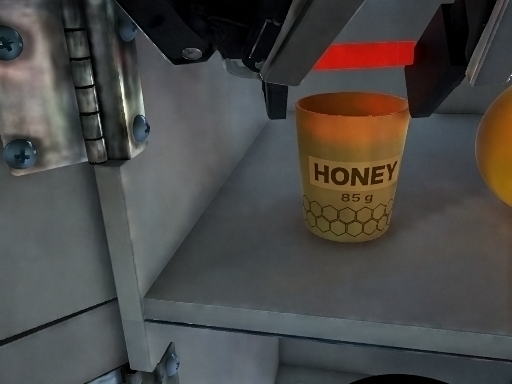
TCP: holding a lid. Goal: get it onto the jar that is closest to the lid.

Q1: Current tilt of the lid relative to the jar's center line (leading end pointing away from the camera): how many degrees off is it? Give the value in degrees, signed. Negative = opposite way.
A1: -6
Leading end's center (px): (343, 66)
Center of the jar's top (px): (351, 102)
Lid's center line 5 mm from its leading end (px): (343, 52)
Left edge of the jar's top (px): (294, 102)
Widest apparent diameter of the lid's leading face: 139 px
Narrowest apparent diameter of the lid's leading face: 5 px
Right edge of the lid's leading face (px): (414, 63)
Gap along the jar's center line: 14.7 mm
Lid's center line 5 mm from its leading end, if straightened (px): (344, 52)
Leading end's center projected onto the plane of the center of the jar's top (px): (341, 105)
